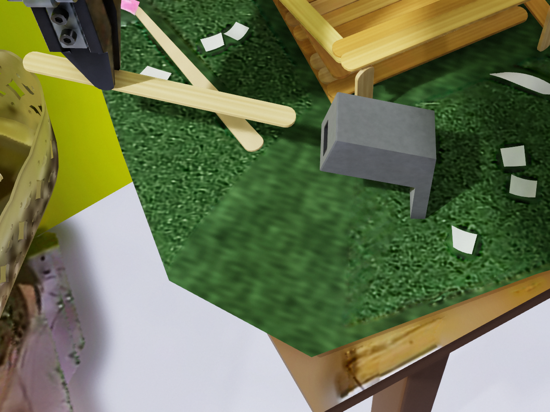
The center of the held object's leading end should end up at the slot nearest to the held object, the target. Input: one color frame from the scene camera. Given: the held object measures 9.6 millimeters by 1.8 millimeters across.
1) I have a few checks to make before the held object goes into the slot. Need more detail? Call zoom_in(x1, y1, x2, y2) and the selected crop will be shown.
zoom_in(210, 40, 370, 200)
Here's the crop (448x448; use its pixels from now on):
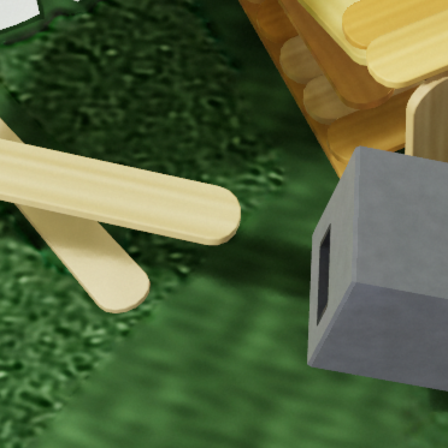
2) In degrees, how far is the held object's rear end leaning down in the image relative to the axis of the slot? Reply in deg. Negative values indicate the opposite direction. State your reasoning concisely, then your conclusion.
Leading end at (240, 221)
30 mm back along its center line: (32, 176)
If it were straight, that would be at (31, 182)
The difference has a component of 6.5 px up in the image
At about 7.17 px/mm, that's 6.5 / 7.17 = 0.9 mm
Its rear end leans asin(0.9 / 30) = 2° that way, so its leading end points down in the image
Answer: -2
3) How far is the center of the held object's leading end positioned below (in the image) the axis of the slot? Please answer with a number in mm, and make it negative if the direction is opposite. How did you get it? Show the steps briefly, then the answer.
Leading end at (240, 221), slot at (323, 274)
Gap along the axis ≈ 13.2 mm
Pushed straight in, it lands at (330, 238)
Its miss has a component of 36.6 px up in the image
Scale that way ≈ 7.06 px/mm
Offset = 36.6 / 7.06 = 5.2 mm
Answer: -5.2
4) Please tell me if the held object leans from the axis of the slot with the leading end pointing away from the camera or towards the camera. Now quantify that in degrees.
10 degrees towards
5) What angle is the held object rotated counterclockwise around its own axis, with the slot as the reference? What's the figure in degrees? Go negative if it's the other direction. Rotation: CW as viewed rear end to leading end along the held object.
1
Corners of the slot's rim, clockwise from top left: (330, 227), (327, 302), (317, 321), (320, 247)
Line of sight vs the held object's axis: 90 degrees
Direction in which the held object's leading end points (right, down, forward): [0.98, 0.21, 0.00]
